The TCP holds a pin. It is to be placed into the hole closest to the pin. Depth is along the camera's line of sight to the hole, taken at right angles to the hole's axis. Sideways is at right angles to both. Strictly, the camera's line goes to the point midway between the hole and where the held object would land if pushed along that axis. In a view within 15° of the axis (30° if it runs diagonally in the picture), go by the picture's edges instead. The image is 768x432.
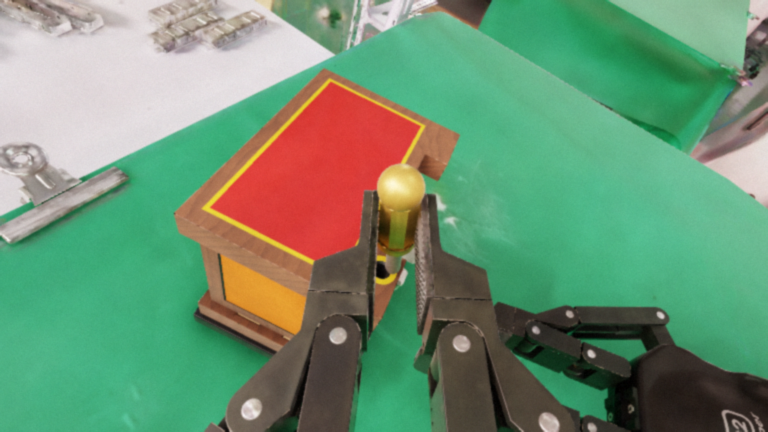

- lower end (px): (392, 270)
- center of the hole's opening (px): (381, 269)
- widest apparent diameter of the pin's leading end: 12 px
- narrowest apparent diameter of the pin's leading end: 11 px
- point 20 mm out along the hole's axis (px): (395, 243)
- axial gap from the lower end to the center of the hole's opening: 1.0 mm
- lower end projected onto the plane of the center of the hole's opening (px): (391, 271)
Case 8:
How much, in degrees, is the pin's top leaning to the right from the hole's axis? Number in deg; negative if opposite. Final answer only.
-11
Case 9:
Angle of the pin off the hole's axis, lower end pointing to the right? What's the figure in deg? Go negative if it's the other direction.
+11
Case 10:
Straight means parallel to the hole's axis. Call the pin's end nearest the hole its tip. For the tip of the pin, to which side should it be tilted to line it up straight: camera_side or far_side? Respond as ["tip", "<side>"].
["tip", "camera_side"]
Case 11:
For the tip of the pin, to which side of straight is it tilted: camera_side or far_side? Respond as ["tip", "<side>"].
["tip", "far_side"]
